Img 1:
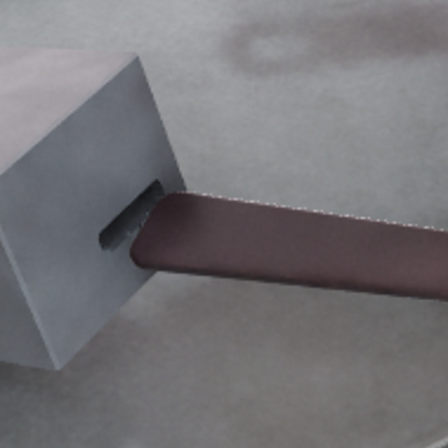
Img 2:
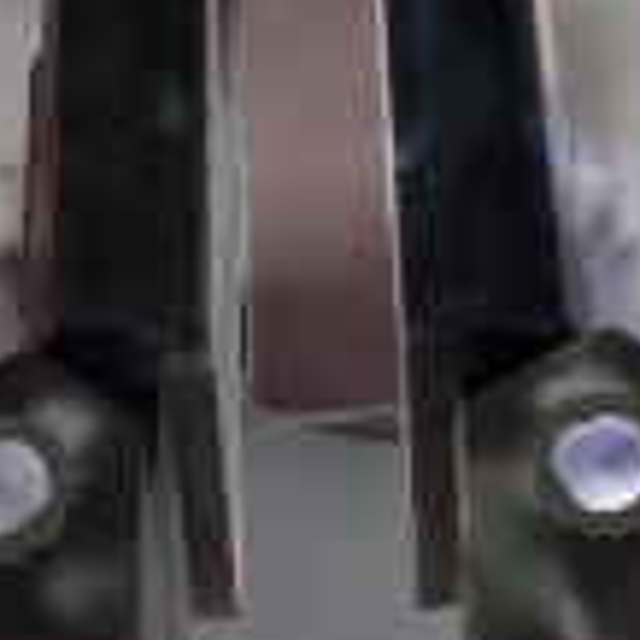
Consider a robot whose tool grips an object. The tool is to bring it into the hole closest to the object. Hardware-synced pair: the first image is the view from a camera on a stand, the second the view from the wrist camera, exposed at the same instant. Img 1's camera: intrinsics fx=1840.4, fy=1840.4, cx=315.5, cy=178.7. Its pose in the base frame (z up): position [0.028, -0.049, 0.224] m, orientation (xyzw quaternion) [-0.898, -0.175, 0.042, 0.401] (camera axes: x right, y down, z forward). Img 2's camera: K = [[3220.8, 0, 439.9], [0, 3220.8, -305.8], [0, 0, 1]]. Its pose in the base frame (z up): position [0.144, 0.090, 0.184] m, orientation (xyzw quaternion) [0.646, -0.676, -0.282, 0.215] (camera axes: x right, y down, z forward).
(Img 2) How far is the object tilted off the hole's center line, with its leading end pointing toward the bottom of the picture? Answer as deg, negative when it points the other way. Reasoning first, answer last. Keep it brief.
Leading end at (347, 396)
50 mm back along its center line: (319, 123)
If it were straight, that would be at (386, 202)
The difference has a component of 79.4 px toward the top of the picture
At about 16.28 px/mm, that's 79.4 / 16.28 = 4.9 mm
Its rear end leans asin(4.9 / 50) = 6° that way, so its leading end points toward the bottom of the picture
Answer: 6

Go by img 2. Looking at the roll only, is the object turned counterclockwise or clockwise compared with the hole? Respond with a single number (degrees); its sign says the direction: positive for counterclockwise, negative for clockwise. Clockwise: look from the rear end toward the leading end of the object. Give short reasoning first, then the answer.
Across its leading end, its midline runs from (260, 404) to (435, 388)
Matched to the hole, that would run from (261, 386) to (434, 406)
So it's rolled about 12° counterclockwise
Answer: 12
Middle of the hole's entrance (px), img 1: (132, 216)
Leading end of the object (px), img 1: (145, 227)
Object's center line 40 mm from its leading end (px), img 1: (401, 260)
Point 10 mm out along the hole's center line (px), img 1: (186, 222)
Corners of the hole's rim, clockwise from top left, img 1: (96, 235), (158, 176), (166, 199), (105, 258)
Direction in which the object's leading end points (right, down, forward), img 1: [-0.88, -0.09, 0.47]
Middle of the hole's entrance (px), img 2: (319, 406)
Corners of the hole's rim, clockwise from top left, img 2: (222, 366), (424, 394), (417, 447), (214, 419)
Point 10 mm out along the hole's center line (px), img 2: (325, 375)
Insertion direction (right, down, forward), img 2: [-0.07, 0.43, 0.90]
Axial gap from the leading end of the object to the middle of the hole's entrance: 3.7 mm
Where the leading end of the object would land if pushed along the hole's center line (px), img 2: (345, 408)
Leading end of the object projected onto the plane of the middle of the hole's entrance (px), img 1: (125, 225)

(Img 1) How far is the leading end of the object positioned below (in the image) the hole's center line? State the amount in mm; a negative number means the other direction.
1.3
